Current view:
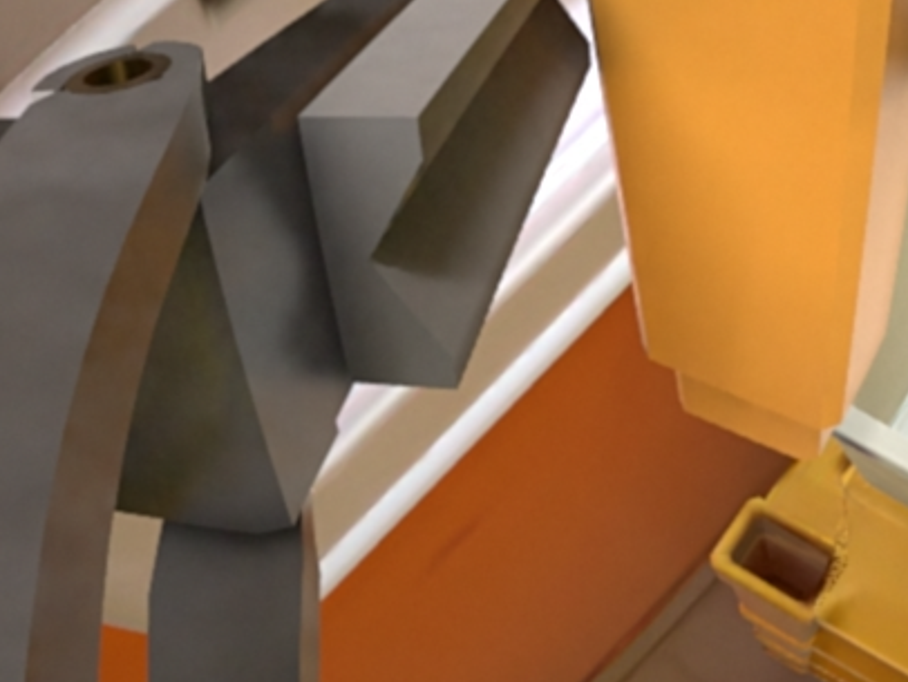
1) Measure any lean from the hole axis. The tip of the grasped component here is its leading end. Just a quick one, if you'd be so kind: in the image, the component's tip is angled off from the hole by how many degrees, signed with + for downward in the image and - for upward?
+12°

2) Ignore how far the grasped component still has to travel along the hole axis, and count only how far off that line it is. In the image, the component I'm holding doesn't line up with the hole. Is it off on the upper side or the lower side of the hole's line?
upper

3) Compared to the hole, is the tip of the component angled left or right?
Left.

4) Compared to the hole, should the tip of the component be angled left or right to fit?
Right.

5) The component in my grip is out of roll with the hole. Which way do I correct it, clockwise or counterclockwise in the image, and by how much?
Clockwise, by 7°.

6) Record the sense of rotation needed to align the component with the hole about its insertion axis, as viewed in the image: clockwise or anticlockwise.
clockwise
